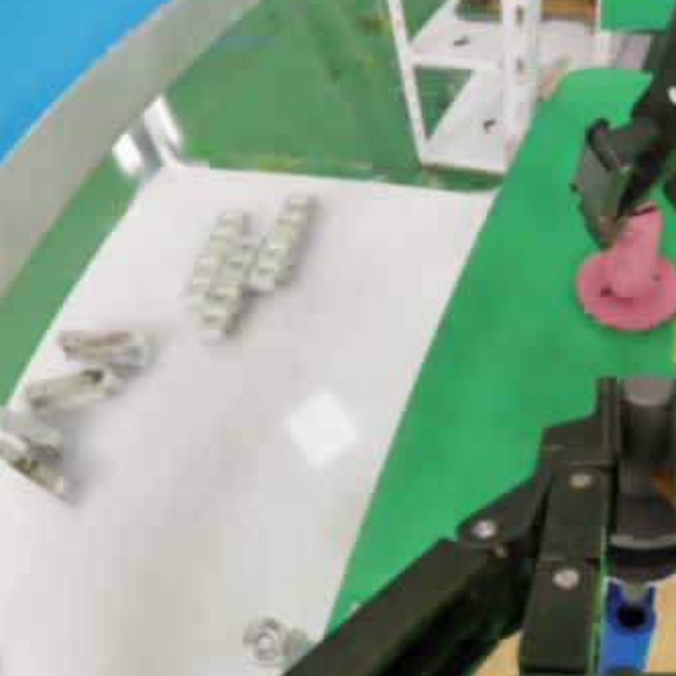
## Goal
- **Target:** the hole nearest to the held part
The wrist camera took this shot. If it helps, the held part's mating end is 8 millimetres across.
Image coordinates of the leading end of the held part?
[633, 594]

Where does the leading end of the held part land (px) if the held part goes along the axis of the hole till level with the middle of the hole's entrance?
[631, 604]

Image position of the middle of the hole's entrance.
[630, 616]

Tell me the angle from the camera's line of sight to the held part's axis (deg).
39 degrees

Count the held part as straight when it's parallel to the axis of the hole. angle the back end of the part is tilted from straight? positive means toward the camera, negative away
+2°

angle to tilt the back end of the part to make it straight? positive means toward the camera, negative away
-2°

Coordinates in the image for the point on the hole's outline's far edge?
[633, 605]

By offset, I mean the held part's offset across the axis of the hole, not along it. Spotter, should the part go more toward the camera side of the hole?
Yes

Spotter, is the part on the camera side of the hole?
No

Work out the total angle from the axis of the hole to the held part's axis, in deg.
6 degrees
